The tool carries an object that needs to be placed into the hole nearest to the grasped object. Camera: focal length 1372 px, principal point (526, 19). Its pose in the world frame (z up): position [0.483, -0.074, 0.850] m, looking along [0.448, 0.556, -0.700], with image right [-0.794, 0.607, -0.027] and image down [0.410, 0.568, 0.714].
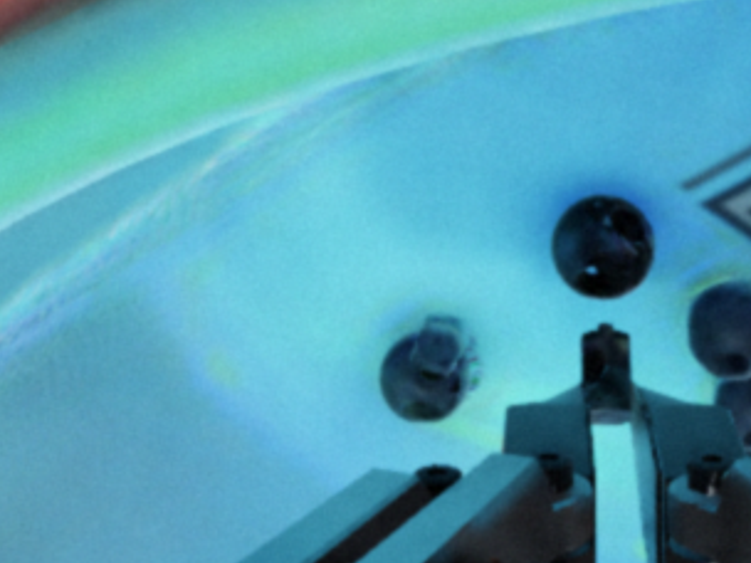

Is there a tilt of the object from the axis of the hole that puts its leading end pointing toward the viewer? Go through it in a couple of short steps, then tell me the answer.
If it were straight, the object would be seen about 58° from end-on
It's seen about 70° from end-on
Its back end leans 70 - 58 = 12° away from the viewer, so its leading end points toward the viewer
Final answer: Yes
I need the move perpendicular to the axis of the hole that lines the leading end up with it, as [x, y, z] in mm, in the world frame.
[-0.8, -1.4, 0.0]
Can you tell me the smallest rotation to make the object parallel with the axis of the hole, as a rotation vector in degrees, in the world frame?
[10, -6, 0]
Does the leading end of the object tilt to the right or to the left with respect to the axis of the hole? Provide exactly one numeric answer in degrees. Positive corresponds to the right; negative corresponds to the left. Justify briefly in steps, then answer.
Leading end at (605, 325)
10 mm back along its center line: (606, 384)
If it were straight, that would be at (605, 379)
The difference has a component of 0.8 px to the right
At about 6.17 px/mm, that's 0.8 / 6.17 = 0.1 mm
Its back end leans asin(0.1 / 10) = 1° that way, so its leading end points to the left
Final answer: -1
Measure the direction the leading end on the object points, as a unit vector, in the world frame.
[-0.11, -0.18, -0.98]
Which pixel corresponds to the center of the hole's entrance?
(603, 281)
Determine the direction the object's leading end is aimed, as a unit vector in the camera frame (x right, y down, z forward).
[0.00, -0.84, 0.54]
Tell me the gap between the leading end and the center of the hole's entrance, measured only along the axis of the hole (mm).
7.7
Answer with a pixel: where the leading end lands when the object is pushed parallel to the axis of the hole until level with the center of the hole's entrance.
(604, 286)
